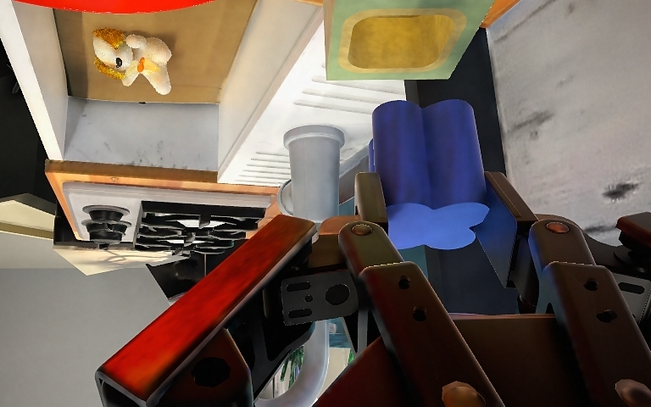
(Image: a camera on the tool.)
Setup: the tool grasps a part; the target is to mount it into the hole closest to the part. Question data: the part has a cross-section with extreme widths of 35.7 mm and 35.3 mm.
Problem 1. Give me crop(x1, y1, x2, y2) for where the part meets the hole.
crop(260, 0, 640, 380)
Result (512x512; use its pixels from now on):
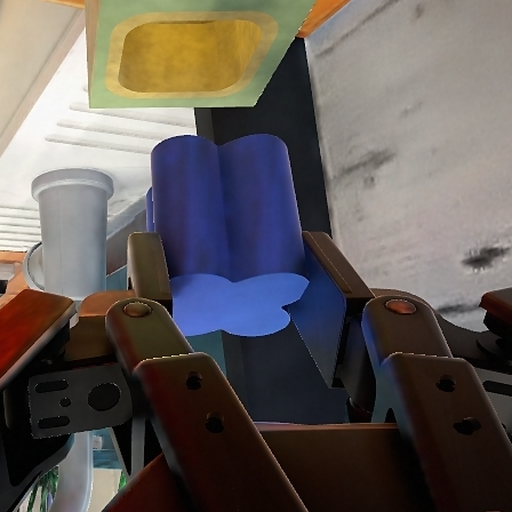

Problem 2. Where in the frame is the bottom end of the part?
(212, 176)

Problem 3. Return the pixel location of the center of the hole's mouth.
(186, 59)

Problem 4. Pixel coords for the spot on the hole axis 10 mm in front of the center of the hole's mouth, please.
(188, 91)

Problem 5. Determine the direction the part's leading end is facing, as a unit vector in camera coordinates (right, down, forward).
[0.00, -0.88, 0.48]

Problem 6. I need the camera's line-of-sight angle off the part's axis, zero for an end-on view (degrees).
54

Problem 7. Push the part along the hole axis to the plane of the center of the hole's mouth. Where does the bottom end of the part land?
(203, 60)

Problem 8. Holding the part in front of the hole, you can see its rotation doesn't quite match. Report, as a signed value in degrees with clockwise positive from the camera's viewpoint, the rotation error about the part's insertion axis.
-3 degrees

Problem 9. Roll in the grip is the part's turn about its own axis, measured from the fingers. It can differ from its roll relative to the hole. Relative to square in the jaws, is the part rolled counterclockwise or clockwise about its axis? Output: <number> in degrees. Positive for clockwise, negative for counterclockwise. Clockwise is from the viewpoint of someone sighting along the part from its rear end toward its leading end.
1

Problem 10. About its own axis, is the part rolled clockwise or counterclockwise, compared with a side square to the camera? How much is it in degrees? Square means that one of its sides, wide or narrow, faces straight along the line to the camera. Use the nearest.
12 degrees clockwise

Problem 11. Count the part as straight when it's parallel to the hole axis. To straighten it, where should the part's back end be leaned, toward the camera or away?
It should be leaned away from the camera.

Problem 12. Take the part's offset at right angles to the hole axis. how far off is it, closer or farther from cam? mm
farther, 2 mm

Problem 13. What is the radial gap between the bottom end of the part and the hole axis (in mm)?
5
